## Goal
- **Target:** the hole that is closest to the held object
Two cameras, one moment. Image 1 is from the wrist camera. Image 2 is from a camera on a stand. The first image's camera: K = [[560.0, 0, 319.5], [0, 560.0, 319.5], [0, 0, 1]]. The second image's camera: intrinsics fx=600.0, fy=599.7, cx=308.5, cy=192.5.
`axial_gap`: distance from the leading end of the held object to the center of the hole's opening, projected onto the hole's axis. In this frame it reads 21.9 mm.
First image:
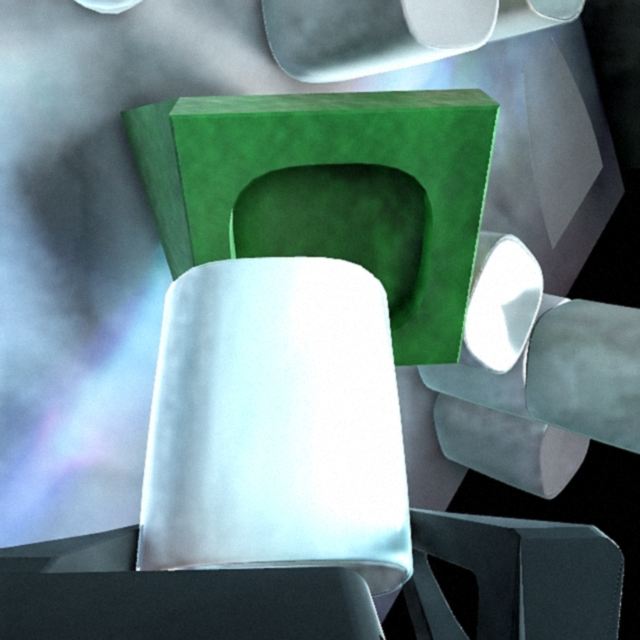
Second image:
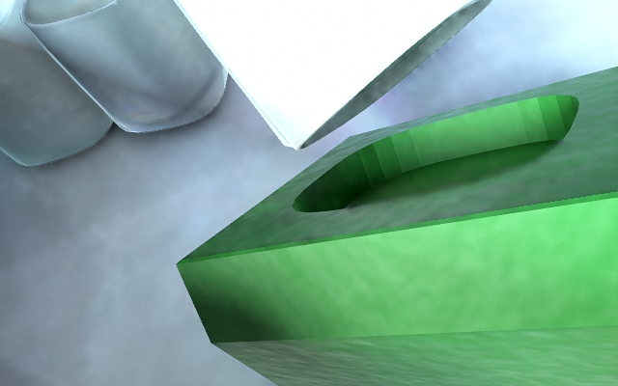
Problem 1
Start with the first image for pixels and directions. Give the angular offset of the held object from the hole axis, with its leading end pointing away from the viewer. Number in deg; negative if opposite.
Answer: -22
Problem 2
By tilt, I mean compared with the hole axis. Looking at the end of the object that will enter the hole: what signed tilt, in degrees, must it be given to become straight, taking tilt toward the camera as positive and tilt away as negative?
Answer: -22°
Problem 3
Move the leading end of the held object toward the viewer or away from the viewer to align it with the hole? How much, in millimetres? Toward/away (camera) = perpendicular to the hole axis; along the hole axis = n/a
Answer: Toward, 10 mm
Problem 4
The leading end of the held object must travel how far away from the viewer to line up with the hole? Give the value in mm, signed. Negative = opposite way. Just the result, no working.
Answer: -10
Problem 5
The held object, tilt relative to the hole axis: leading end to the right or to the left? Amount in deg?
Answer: Right, 2°
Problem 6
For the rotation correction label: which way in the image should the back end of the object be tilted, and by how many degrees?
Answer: Right, 2°
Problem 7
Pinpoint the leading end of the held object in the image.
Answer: (279, 319)
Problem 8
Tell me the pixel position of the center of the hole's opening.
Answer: (332, 261)
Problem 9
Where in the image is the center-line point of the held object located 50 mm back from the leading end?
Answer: (279, 452)
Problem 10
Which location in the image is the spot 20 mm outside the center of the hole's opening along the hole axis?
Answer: (336, 288)
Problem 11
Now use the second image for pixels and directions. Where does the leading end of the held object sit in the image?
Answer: (399, 71)
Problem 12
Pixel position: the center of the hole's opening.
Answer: (433, 149)
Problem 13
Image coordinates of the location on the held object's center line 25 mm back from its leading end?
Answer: (350, 10)
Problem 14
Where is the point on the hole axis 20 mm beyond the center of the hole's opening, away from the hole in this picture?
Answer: (411, 83)
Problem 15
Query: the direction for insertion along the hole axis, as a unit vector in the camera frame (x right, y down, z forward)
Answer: [0.35, 0.91, 0.23]
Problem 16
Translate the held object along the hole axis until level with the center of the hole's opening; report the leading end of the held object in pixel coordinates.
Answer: (420, 136)
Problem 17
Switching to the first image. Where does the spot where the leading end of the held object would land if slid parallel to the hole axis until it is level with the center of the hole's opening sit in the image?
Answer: (279, 288)
